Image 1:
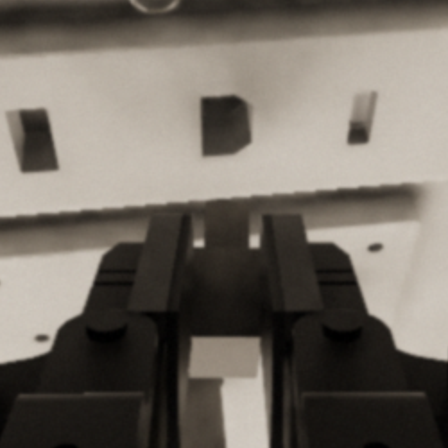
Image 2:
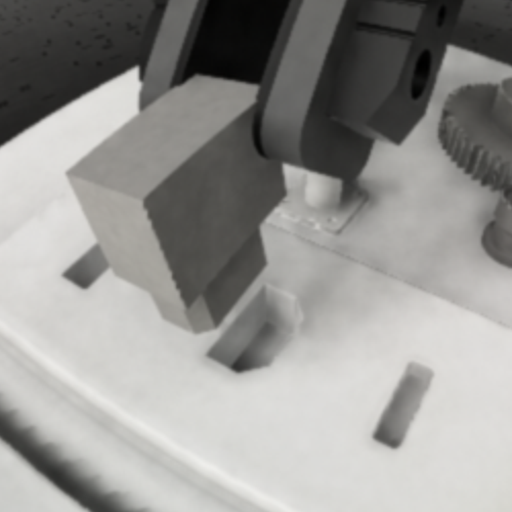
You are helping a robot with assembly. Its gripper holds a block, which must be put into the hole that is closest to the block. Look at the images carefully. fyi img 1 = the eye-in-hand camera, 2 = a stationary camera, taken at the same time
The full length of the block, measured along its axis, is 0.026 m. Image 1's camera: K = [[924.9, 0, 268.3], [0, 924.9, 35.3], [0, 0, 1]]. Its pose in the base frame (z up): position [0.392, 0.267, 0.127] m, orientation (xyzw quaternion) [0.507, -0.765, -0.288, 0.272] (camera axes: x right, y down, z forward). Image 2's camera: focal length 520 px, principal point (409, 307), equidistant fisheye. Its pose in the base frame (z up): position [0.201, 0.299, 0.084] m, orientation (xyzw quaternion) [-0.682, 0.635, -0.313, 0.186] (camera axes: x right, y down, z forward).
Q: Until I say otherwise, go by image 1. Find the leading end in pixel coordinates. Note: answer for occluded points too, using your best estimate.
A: (226, 221)

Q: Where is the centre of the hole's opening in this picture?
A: (227, 126)

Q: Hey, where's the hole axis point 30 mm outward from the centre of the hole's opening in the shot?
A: (243, 262)

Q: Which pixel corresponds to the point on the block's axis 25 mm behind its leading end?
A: (224, 353)

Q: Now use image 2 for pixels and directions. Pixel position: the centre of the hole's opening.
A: (260, 329)

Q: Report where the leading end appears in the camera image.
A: (219, 285)

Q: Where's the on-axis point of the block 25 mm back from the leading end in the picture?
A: (172, 132)

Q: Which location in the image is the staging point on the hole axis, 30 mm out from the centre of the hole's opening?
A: (258, 183)

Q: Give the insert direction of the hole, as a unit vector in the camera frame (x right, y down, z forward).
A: [-0.19, 0.65, 0.73]

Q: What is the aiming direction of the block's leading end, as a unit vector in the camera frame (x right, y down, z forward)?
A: [-0.05, 0.61, 0.79]

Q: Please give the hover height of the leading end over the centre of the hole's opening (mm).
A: 16.7 mm

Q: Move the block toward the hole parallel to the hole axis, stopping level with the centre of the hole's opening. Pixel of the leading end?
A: (228, 356)

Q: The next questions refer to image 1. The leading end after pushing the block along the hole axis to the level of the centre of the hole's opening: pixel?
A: (219, 150)

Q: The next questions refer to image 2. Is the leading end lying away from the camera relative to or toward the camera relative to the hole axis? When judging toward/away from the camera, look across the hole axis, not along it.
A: toward

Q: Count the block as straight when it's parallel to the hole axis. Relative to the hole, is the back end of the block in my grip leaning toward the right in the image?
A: No

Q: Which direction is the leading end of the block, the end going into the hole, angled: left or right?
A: right
